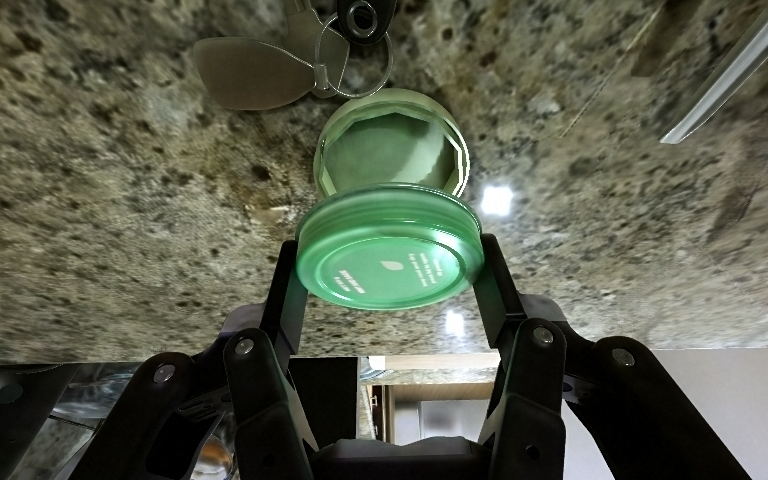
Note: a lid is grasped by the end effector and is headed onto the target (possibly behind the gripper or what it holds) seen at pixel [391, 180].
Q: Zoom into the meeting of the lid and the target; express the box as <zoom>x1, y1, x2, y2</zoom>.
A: <zoom>240, 30, 560, 350</zoom>
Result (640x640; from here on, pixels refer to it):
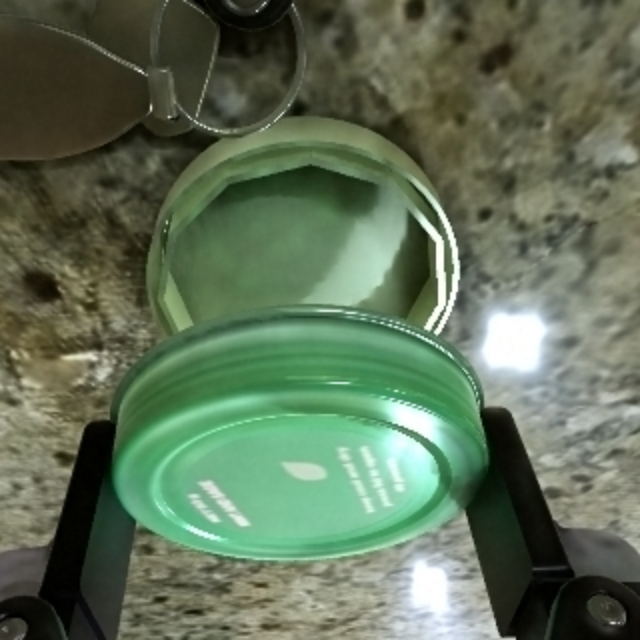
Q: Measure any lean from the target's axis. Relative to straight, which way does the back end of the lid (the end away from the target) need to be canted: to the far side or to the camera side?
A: Camera side
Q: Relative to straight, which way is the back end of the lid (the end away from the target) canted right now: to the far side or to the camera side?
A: Far side
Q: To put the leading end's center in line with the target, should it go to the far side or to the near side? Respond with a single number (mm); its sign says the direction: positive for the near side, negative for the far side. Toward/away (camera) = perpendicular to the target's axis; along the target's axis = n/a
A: 11.4
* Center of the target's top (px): [303, 301]
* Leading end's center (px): [297, 431]
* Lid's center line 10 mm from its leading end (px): [299, 475]
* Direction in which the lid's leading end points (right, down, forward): [-0.03, -0.83, 0.56]
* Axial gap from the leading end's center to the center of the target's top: 27.7 mm
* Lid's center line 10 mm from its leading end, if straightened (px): [299, 470]
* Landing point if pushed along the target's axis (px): [293, 342]
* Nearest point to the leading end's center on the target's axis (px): [308, 390]
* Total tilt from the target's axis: 9 degrees
